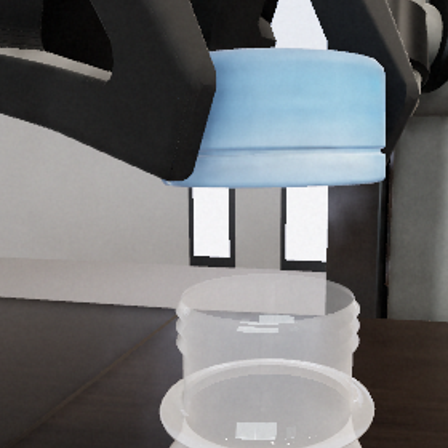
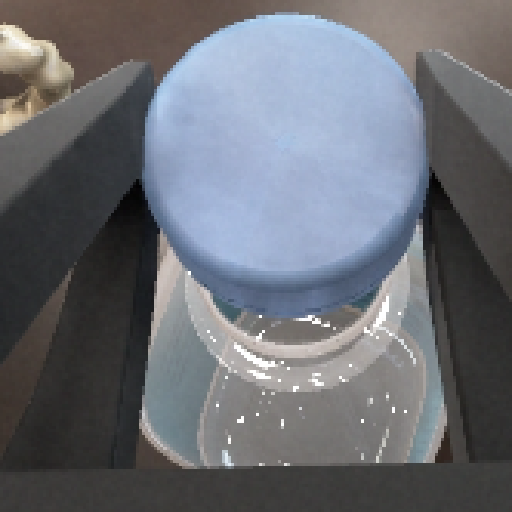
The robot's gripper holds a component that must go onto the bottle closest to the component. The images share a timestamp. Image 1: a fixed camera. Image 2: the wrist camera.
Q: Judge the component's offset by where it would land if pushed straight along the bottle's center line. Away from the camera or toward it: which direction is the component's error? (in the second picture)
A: Away from the camera.

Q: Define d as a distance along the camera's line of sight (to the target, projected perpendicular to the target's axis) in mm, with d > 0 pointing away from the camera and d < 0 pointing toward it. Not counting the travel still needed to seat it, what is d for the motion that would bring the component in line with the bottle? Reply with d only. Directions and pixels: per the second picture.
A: -1.9

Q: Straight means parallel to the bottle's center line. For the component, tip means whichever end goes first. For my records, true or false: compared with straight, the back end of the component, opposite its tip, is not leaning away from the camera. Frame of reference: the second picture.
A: True

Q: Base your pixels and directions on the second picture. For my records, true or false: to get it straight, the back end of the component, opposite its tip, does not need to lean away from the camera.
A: False
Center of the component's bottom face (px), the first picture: (274, 182)
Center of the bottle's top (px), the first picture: (268, 298)
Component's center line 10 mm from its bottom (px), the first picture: (272, 108)
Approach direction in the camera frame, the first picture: [-0.01, 0.98, 0.18]
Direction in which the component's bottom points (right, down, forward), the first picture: [0.02, 0.99, 0.14]
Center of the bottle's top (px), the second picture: (292, 244)
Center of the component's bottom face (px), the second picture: (289, 185)
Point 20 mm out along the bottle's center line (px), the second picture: (286, 194)
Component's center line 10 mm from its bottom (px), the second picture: (286, 159)
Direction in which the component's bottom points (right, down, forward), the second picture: [0.05, 0.39, 0.92]
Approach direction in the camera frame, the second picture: [0.05, 0.43, 0.90]
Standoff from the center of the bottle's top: 1.73 cm
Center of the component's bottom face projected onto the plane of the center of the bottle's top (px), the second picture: (295, 229)
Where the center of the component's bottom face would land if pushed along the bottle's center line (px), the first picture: (273, 301)

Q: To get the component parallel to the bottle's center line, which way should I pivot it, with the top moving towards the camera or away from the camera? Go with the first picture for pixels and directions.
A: Towards

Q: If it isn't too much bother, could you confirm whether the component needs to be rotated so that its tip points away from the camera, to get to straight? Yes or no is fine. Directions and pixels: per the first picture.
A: Yes

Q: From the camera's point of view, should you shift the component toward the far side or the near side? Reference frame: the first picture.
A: The far side

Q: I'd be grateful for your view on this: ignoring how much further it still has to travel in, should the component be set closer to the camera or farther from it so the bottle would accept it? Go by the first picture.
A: farther
